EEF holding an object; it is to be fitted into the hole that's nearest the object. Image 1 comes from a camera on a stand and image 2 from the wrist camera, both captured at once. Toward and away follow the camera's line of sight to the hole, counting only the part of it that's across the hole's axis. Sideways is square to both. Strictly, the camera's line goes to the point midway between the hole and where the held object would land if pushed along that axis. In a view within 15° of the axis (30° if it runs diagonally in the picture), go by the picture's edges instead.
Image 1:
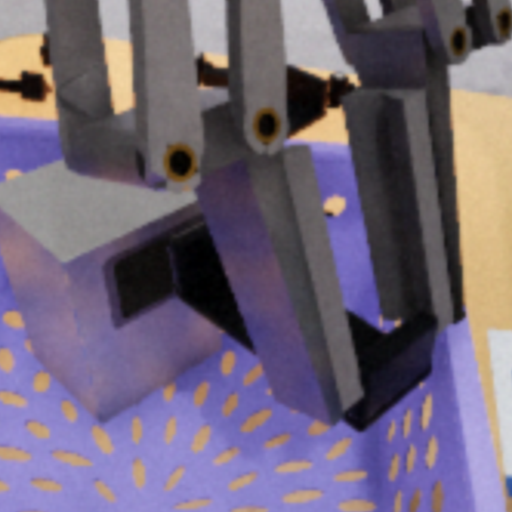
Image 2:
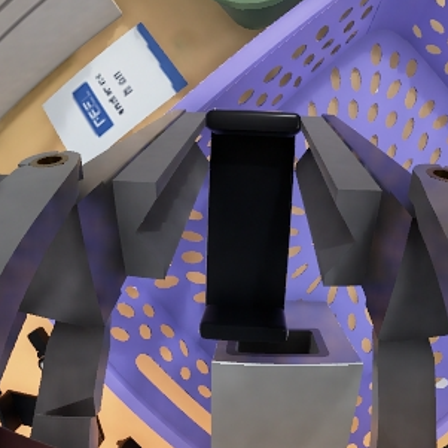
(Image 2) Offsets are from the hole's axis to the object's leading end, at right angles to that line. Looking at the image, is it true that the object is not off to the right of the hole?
Yes

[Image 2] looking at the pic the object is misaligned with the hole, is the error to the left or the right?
to the left

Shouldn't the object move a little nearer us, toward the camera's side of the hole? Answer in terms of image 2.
No

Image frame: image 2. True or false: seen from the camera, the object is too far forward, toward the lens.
True

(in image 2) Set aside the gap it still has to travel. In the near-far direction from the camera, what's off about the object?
It's too near the camera.

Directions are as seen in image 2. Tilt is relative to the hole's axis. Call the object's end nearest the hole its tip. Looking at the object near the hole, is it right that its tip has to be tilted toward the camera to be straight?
Yes
